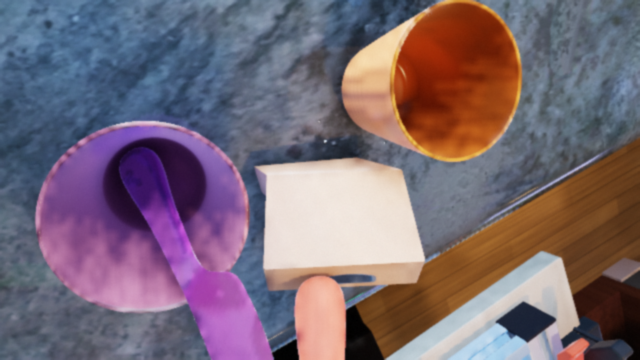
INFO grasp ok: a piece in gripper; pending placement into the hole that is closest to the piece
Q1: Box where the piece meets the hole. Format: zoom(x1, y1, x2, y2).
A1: zoom(210, 160, 410, 360)
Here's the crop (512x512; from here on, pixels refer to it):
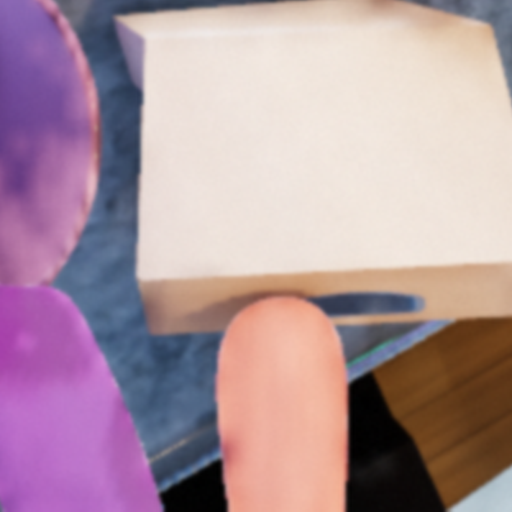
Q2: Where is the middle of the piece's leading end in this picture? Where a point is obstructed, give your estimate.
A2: (280, 302)
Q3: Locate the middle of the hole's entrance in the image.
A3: (353, 304)
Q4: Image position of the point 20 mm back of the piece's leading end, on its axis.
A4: (285, 407)
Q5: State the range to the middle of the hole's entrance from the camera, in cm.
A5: 20.2 cm
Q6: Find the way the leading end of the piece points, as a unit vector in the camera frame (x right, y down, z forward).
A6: [-0.04, -0.71, 0.70]
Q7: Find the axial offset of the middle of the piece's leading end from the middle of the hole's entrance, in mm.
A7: 1
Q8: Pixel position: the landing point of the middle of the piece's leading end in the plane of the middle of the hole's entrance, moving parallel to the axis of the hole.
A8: (280, 296)
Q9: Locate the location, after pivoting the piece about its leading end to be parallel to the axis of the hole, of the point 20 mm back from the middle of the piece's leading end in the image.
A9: (287, 410)
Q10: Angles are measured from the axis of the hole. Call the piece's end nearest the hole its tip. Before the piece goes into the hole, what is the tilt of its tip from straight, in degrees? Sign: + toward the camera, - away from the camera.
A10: -3°
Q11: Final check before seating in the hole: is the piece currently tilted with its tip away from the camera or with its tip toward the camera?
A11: It is tilted with its tip 3° away from the camera.
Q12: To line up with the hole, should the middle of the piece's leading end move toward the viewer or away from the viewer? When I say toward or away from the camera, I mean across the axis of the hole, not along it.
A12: Away
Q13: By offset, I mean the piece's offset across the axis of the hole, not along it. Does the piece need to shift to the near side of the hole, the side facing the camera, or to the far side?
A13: far
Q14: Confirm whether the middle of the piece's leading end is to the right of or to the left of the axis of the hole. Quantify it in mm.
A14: 13 mm left
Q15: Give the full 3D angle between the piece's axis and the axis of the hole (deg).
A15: 3
